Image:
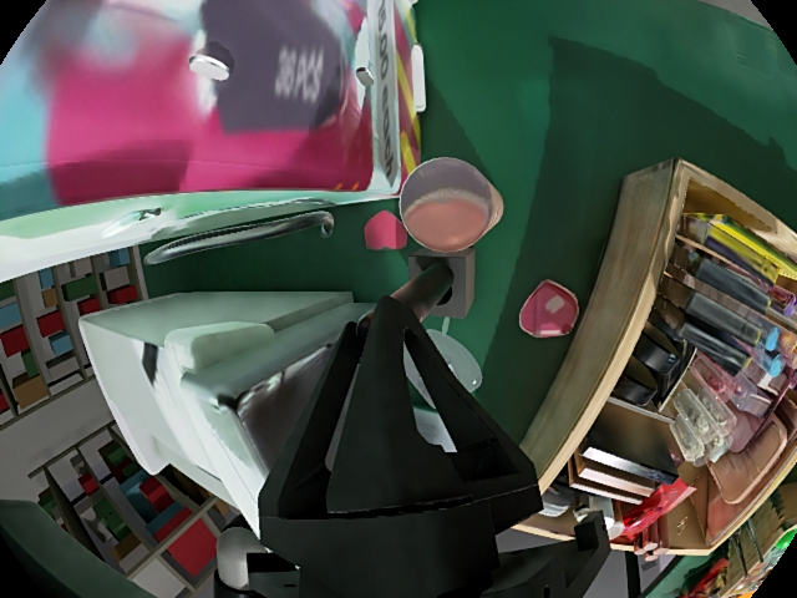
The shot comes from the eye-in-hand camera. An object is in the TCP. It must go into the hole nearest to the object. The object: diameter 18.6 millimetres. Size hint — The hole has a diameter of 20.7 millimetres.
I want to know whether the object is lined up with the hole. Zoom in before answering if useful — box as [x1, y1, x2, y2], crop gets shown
[390, 220, 520, 350]
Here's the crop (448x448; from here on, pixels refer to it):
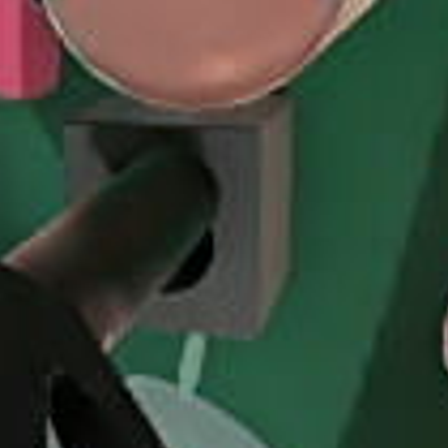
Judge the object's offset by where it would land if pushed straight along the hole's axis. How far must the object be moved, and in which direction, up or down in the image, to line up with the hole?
10.0 mm down
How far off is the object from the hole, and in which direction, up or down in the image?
10.0 mm up
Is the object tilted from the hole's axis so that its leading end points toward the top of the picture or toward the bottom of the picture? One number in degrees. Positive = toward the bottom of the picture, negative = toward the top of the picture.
0
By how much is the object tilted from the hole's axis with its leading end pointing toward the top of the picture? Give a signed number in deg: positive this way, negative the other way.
0
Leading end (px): (173, 195)
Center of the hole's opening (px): (162, 242)
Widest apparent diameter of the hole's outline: 106 px
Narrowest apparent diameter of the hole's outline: 99 px
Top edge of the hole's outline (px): (164, 190)
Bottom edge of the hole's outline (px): (160, 293)
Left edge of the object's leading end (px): (126, 190)
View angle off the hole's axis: 21°
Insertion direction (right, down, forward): [0.35, -0.29, 0.89]
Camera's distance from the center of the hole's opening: 21.3 cm
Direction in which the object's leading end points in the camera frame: [0.35, -0.28, 0.89]
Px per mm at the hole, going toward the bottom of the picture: 5.0
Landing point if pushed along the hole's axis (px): (174, 193)
